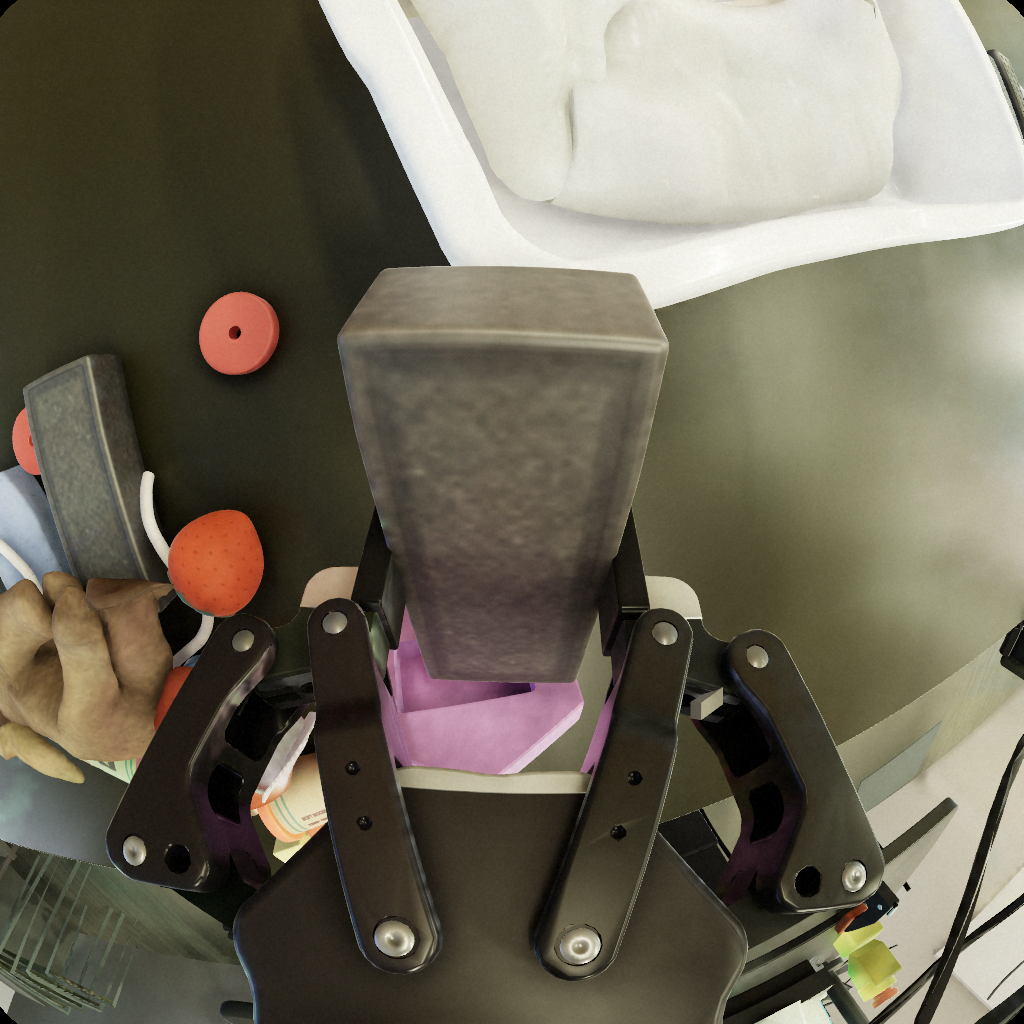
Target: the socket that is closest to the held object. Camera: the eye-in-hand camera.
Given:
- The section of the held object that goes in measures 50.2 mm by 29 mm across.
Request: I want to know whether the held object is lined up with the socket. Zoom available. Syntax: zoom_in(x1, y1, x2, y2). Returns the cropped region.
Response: zoom_in(200, 190, 830, 820)
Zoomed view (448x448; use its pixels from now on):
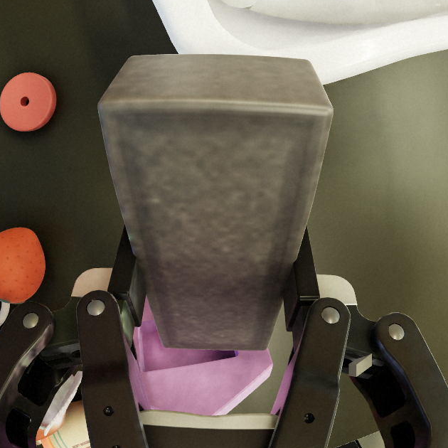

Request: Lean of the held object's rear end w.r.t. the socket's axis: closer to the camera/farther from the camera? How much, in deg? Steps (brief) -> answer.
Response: If it were straight, the held object would be seen about 30° from end-on
It's seen about 26° from end-on
Its rear end leans 30 - 26 = 4° closer to the camera, so its leading end points farther from the camera
Final answer: closer, 4°

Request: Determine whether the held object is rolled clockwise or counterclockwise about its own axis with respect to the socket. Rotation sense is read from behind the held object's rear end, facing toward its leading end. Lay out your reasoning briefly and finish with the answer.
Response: Across its leading end, its midline runs from [165, 322] to [265, 325]
Matched to the socket, that would run from [166, 332] to [264, 315]
So it's rolled about 13° clockwise
Final answer: clockwise

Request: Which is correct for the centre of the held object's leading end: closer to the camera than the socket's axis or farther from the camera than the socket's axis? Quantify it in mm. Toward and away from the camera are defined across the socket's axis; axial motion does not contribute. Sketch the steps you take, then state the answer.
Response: Leading end at [215, 324], socket at [185, 339]
Gap along the axis ≈ 21.3 mm
Pushed straight in, it lands at [216, 343]
Its miss has a component of 7.1 px closer to the camera
Scale that way ≈ 1.61 px/mm
Offset = 7.1 / 1.61 = 4.4 mm
Final answer: closer, 4.4 mm
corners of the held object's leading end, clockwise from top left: [168, 297], [264, 300], [267, 351], [162, 348]
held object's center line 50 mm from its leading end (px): [216, 265]
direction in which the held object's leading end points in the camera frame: [-0.02, 0.67, 0.74]
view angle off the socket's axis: 28°
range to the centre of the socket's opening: 19.5 cm
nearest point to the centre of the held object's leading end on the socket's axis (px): [182, 320]
